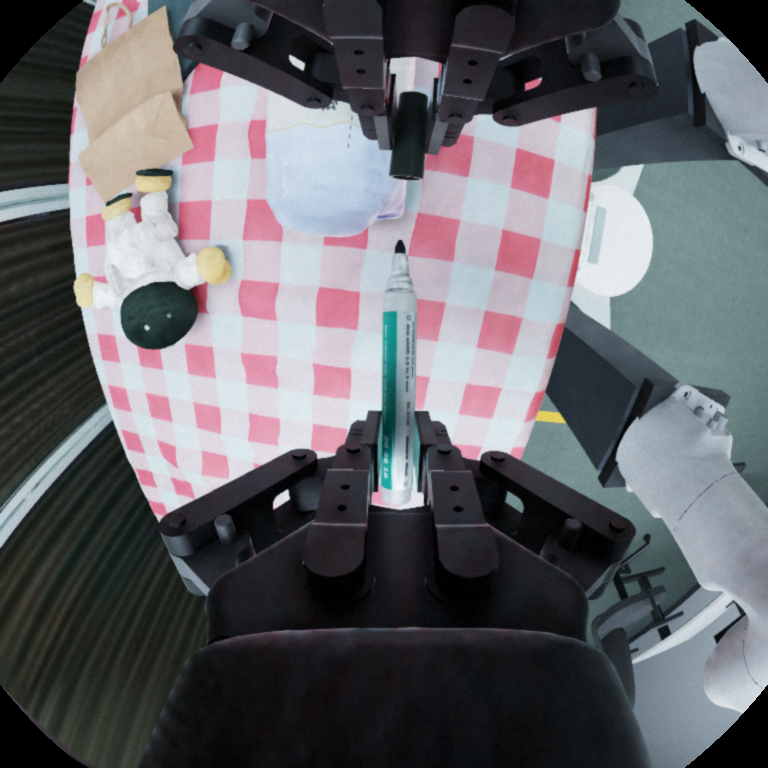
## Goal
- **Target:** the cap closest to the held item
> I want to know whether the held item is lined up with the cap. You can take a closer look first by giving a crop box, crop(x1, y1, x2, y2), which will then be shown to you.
crop(310, 120, 480, 290)
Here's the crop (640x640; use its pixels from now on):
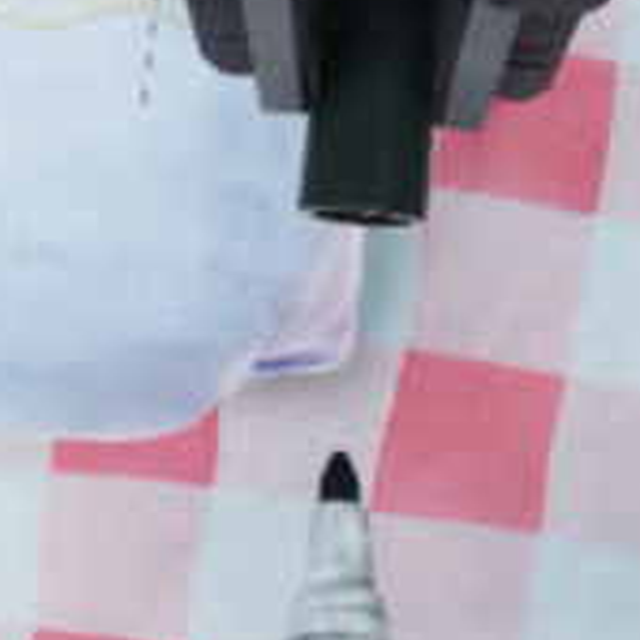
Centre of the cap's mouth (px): [361, 218]
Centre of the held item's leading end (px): [339, 452]
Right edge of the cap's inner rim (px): [413, 223]
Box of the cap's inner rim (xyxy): [310, 211, 412, 226]
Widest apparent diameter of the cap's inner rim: 103 px
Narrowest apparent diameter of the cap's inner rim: 11 px
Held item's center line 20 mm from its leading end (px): [339, 603]
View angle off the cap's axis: 83°
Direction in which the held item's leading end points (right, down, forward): [0.01, -0.99, -0.10]
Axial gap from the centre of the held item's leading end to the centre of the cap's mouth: 30.7 mm
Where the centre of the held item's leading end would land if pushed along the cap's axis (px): [361, 217]
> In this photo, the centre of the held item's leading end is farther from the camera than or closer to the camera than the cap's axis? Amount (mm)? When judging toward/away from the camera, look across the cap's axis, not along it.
Can't tell exactly from this view: somewhere between 7.0 mm closer and 10.0 mm farther. A closer look or another angle would help.
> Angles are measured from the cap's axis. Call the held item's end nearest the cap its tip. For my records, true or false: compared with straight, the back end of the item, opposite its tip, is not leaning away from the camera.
True
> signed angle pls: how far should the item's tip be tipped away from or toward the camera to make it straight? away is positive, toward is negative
-22°
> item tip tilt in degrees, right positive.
-5
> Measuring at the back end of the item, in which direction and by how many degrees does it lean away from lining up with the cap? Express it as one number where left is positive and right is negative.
-5°
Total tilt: 23°
